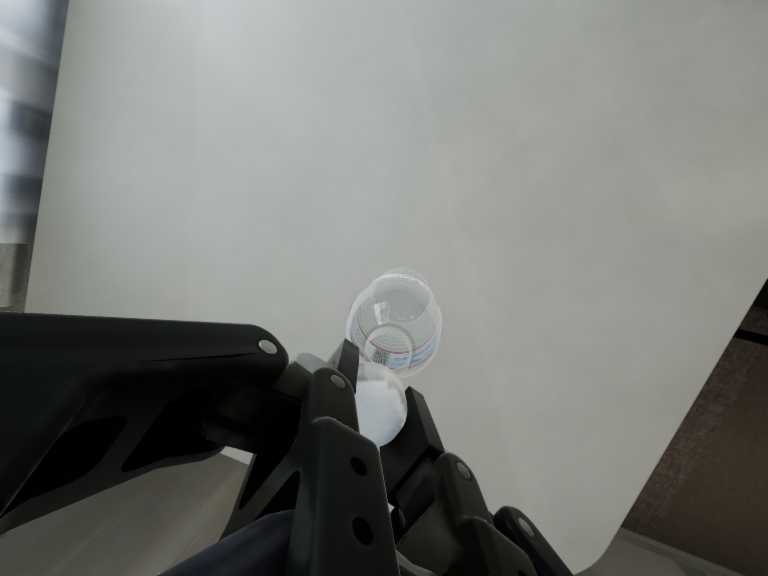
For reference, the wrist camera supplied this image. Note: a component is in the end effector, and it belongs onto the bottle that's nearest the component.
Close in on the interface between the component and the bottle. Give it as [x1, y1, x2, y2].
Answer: [290, 300, 460, 470]
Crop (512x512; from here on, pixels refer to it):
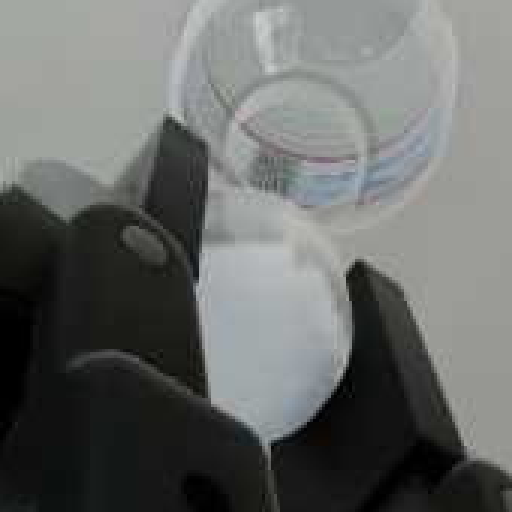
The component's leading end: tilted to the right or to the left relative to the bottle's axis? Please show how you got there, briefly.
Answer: Leading end at (233, 292)
10 mm back along its center line: (233, 337)
If it were straight, that would be at (219, 337)
The difference has a component of 13.5 px to the right
At about 8.73 px/mm, that's 13.5 / 8.73 = 1.5 mm
Its tail end leans asin(1.5 / 10) = 9° that way, so its leading end points to the left
=> left
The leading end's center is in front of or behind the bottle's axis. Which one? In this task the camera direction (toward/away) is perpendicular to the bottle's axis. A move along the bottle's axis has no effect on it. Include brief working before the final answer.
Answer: Leading end at (233, 292), bottle at (291, 171)
Gap along the axis ≈ 29.5 mm
Pushed straight on, it lands at (262, 198)
Its miss has a component of 34.0 px away from the viewer
Scale that way ≈ 5.97 px/mm
Offset = 34.0 / 5.97 = 5.7 mm
=> behind
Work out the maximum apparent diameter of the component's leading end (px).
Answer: 226 px
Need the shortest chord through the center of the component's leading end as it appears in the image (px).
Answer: 210 px
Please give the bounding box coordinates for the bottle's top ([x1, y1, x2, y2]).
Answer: [222, 102, 362, 238]
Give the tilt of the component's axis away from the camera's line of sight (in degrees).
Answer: 29 degrees
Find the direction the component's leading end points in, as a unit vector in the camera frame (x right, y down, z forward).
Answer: [-0.06, -0.14, 0.99]
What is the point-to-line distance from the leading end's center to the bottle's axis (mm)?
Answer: 6.6 mm
